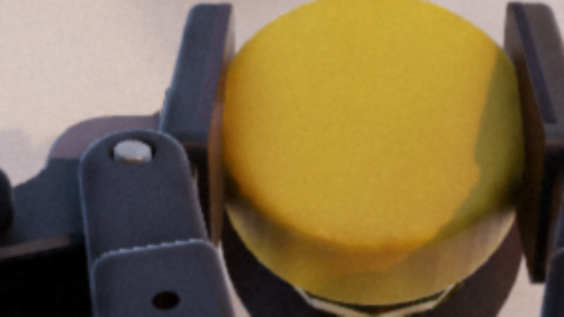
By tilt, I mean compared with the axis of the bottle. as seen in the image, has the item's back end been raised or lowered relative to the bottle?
it's been raised.
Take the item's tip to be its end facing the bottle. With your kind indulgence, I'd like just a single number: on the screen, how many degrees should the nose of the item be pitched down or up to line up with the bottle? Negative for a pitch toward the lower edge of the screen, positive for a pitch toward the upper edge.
+23°
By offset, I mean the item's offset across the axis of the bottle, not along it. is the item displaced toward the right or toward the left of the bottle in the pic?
toward the left
